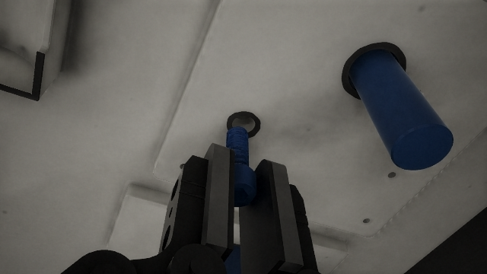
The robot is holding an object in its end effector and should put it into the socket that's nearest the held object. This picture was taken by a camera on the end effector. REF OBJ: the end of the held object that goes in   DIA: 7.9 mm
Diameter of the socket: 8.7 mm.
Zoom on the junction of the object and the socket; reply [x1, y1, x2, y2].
[180, 90, 290, 200]
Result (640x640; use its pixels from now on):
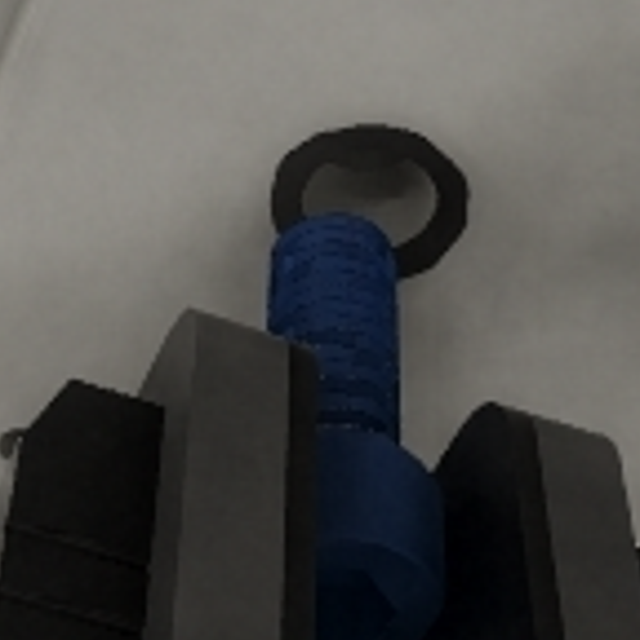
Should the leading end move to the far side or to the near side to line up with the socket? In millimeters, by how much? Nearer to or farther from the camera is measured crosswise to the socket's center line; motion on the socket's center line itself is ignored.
0.1 mm to the far side
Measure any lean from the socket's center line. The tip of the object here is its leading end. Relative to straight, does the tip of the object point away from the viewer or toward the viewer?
toward
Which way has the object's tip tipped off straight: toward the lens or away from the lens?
Toward the lens, by 4°.
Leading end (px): (332, 260)
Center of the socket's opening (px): (369, 205)
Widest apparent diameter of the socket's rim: 137 px
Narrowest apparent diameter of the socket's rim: 109 px
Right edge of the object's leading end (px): (397, 259)
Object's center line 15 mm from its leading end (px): (331, 436)
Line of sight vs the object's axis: 42°
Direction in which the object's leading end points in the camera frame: [-0.01, -0.68, 0.74]
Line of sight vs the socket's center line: 36°
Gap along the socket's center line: 5.8 mm
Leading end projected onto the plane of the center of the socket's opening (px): (331, 205)
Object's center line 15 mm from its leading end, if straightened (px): (336, 422)
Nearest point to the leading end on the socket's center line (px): (372, 260)
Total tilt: 5°
